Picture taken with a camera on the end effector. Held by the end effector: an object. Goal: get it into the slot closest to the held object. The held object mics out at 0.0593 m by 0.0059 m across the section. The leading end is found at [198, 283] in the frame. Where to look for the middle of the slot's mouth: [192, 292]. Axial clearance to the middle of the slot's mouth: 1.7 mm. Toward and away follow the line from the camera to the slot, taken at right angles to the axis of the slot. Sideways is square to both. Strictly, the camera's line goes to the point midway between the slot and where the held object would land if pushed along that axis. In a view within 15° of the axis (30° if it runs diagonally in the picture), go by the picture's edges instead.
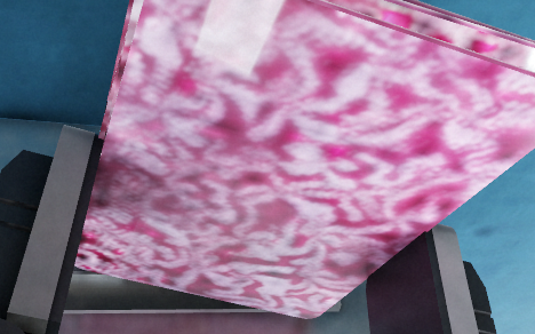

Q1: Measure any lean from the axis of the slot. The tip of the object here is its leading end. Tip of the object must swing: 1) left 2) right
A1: 2
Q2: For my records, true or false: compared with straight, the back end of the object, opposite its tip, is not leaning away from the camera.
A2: True
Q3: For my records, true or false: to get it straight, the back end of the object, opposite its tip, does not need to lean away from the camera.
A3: False
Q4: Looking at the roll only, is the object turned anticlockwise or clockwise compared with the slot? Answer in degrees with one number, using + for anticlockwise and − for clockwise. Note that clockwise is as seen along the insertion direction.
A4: -13
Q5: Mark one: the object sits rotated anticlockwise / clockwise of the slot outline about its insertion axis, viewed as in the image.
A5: clockwise
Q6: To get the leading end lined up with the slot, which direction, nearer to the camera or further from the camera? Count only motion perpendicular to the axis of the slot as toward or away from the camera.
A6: Nearer
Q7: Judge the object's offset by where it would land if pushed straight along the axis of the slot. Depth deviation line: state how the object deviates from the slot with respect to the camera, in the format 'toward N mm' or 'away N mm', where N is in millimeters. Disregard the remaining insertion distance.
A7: away 2 mm
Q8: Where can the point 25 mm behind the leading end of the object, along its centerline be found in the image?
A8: [231, 236]
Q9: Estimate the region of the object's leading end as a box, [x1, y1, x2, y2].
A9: [74, 245, 311, 320]
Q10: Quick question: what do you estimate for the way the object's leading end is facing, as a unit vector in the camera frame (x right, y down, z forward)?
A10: [-0.30, 0.44, 0.85]
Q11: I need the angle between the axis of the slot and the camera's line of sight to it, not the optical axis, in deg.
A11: 32
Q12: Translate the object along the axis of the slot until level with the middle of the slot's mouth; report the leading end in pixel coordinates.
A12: [196, 287]
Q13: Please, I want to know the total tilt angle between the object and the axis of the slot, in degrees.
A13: 8
